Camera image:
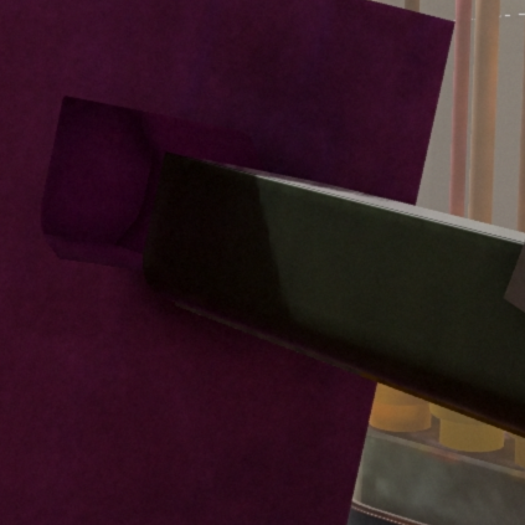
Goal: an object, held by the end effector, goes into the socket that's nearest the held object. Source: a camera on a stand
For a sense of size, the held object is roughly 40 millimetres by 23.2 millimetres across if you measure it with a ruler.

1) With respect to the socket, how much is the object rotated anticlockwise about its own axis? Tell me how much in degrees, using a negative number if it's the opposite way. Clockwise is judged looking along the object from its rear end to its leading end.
-0.8
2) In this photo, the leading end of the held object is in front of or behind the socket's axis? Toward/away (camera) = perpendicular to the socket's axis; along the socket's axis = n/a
behind
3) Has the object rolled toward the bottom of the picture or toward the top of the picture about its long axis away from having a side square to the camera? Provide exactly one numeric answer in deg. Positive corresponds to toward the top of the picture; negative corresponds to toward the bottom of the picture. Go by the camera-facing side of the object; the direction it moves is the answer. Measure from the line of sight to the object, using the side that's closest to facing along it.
-5.6
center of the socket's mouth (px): (159, 194)
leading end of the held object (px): (248, 240)
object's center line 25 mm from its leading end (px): (344, 269)
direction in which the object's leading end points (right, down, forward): [-0.50, -0.16, 0.85]
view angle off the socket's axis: 34.2°
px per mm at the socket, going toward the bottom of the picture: 6.4
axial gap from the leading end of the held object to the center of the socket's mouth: 0.2 mm
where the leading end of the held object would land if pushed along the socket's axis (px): (248, 240)
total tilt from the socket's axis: 0.3°
